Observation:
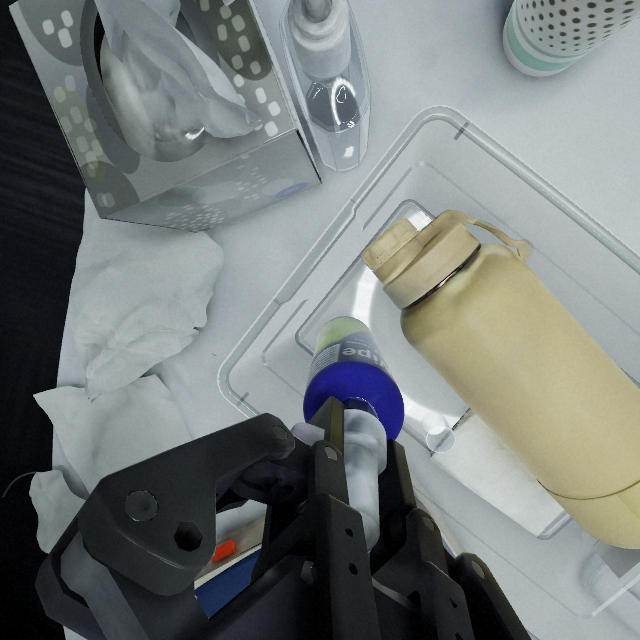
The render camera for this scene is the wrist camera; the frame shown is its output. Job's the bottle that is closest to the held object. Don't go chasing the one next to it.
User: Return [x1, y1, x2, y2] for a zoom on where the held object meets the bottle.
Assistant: [310, 380, 470, 540]
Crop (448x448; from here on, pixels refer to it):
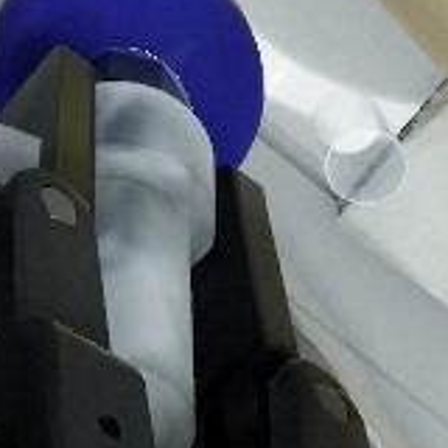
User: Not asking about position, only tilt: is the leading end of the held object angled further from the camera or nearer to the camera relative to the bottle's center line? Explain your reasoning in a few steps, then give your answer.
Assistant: Leading end at (122, 156)
30 mm back along its center line: (110, 303)
If it were straight, that would be at (117, 262)
The difference has a component of 44.3 px further from the camera
At about 7.12 px/mm, that's 44.3 / 7.12 = 6.2 mm
Its rear end leans asin(6.2 / 30) = 12° that way, so its leading end points nearer to the camera
So: Nearer
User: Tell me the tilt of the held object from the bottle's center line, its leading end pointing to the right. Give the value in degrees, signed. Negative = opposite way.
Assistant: +1
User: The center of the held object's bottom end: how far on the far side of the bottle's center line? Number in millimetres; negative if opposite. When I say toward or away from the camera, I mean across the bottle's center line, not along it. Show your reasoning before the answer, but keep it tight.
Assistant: Leading end at (122, 156), bottle at (120, 144)
Gap along the axis ≈ 4.5 mm
Pushed straight on, it lands at (123, 143)
Its miss has a component of 0.9 px nearer to the camera
Scale that way ≈ 5.87 px/mm
Offset = 0.9 / 5.87 = 0.2 mm
So: -0.2
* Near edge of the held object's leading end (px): (126, 80)
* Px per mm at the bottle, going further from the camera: 5.9
